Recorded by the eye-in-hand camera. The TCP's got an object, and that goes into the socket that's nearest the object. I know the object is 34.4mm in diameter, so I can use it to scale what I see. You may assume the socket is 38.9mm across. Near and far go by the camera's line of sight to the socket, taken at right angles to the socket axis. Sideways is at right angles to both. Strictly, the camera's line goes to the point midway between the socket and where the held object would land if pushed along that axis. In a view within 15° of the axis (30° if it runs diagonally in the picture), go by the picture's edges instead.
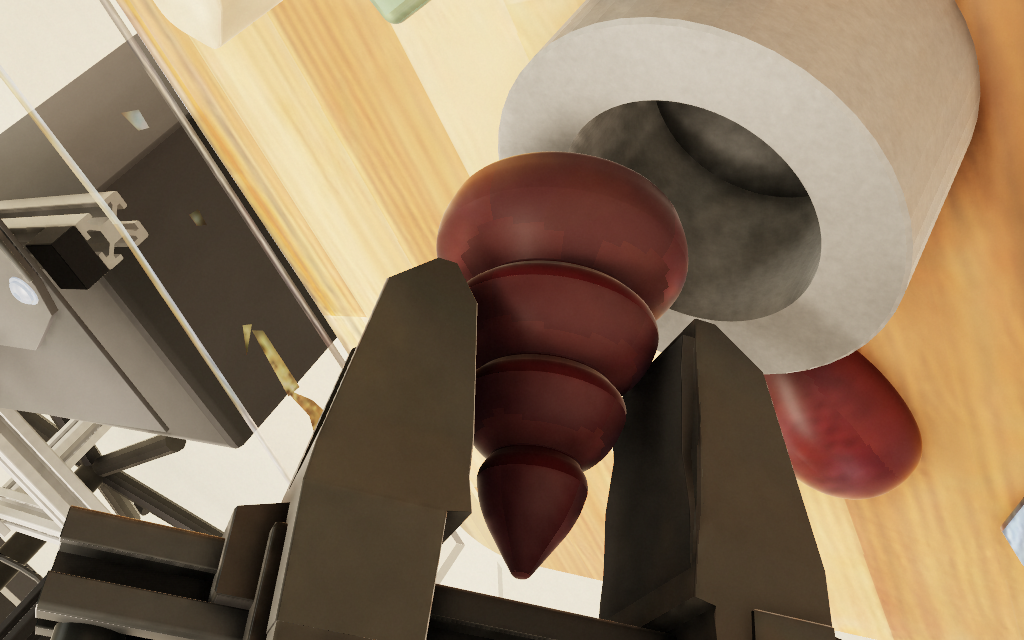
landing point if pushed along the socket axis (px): [594, 178]
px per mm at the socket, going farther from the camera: 5.0
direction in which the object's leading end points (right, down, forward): [0.13, -0.85, 0.51]
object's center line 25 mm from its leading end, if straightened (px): [476, 333]
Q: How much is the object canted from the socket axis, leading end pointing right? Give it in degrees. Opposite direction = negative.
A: -23.8
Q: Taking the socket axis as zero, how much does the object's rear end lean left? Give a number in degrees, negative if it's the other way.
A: -23.8
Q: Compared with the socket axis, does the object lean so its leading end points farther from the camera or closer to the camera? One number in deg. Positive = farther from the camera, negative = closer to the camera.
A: -1.7
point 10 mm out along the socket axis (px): [656, 263]
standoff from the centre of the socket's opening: 9 mm
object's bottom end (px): [566, 214]
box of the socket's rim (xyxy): [563, 100, 821, 321]
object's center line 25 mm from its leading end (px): [546, 369]
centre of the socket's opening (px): [685, 218]
